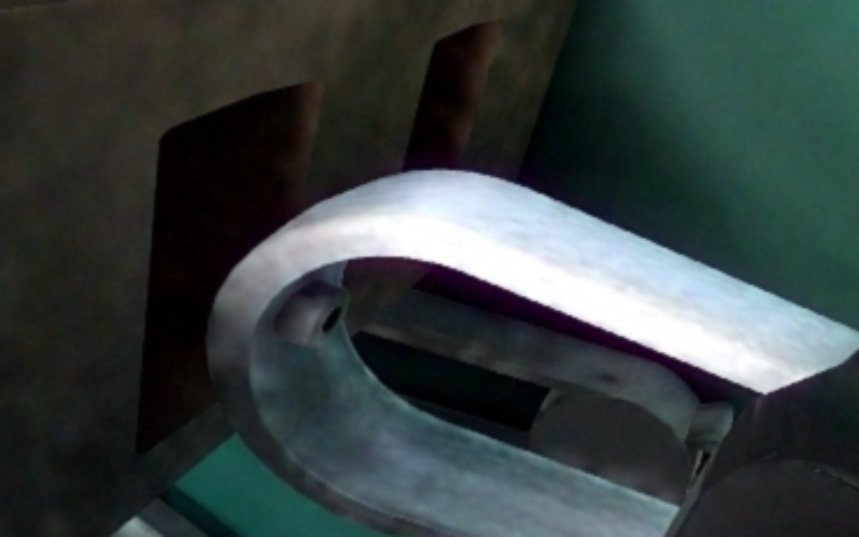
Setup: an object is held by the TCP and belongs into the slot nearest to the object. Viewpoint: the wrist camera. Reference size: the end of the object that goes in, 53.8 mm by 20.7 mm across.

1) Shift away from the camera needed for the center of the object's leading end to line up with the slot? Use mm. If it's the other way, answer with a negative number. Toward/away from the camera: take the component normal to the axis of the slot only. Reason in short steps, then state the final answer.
Leading end at (252, 281), slot at (229, 270)
Gap along the axis ≈ 4.4 mm
Pushed straight in, it lands at (222, 267)
Its miss has a component of 7.2 px nearer to the camera
Scale that way ≈ 3.86 px/mm
Offset = 7.2 / 3.86 = 1.9 mm
Answer: +1.9
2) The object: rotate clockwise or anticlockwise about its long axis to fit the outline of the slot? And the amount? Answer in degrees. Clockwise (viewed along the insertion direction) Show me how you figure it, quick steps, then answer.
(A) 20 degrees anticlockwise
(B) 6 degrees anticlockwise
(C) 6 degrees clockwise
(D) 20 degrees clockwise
Across its leading end, its midline runs from (240, 328) to (264, 231)
Matched to the slot, that would run from (245, 324) to (259, 234)
So it's rolled about 6° clockwise
Answer: B
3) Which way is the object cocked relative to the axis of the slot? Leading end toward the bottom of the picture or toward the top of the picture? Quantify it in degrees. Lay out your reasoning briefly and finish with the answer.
Leading end at (252, 281)
50 mm back along its center line: (587, 409)
If it were straight, that would be at (576, 431)
The difference has a component of 25.3 px toward the top of the picture
At about 7.13 px/mm, that's 25.3 / 7.13 = 3.5 mm
Its back end leans asin(3.5 / 50) = 4° that way, so its leading end points toward the bottom of the picture
Answer: Down, 4 degrees
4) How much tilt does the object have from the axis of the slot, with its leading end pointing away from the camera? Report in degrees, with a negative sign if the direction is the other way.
-4
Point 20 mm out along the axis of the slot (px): (361, 331)
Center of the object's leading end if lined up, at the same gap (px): (258, 283)
